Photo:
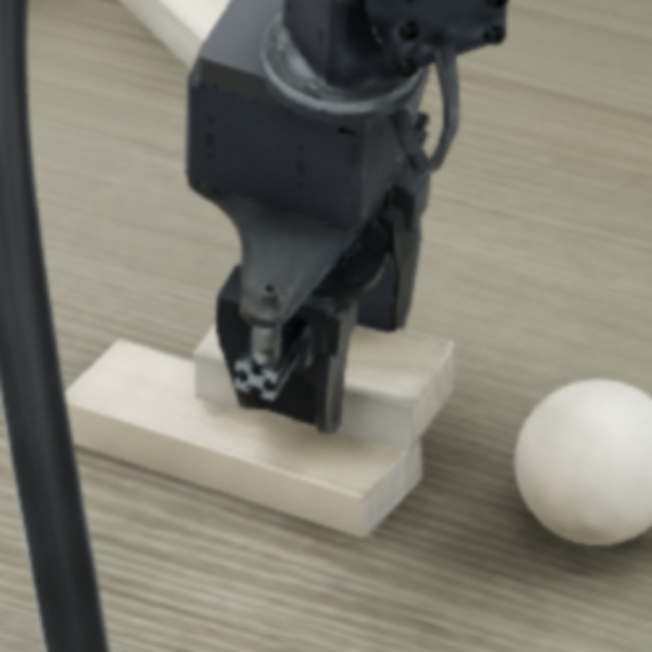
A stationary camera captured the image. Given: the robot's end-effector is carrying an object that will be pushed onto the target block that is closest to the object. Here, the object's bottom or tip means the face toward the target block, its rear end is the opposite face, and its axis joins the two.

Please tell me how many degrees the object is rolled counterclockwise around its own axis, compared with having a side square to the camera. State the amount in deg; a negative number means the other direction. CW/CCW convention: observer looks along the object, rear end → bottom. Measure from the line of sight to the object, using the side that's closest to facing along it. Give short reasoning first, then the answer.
Across its bottom, its midline runs from (216, 367) to (433, 419)
Square to the camera, that would run from (206, 393) to (442, 392)
So it's rolled about 22° clockwise
So: -22
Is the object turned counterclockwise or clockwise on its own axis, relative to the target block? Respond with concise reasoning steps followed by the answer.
Across its bottom, its midline runs from (216, 367) to (433, 419)
Matched to the target block, that would run from (224, 357) to (426, 429)
So it's rolled about 8° counterclockwise
So: Counterclockwise
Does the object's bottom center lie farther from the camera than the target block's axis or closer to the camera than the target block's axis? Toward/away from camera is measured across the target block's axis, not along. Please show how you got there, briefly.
Bottom at (324, 393), target block at (238, 416)
Gap along the axis ≈ 2.1 mm
Pushed straight on, it lands at (324, 399)
Its miss has a component of 10.8 px farther from the camera
Scale that way ≈ 2.34 px/mm
Offset = 10.8 / 2.34 = 4.6 mm
So: Farther
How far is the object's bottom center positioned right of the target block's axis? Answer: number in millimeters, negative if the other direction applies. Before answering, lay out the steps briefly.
Bottom at (324, 393), target block at (238, 416)
Gap along the axis ≈ 2.1 mm
Pushed straight on, it lands at (324, 399)
Its miss has a component of 87.3 px right
Scale that way ≈ 3.92 px/mm
Offset = 87.3 / 3.92 = 22.3 mm
So: 22.3
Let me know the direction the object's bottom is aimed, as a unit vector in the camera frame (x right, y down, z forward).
[0.03, 0.80, 0.60]
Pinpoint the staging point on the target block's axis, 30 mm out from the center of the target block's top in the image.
(231, 321)
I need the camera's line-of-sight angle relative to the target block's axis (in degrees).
53
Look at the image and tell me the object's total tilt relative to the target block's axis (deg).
2
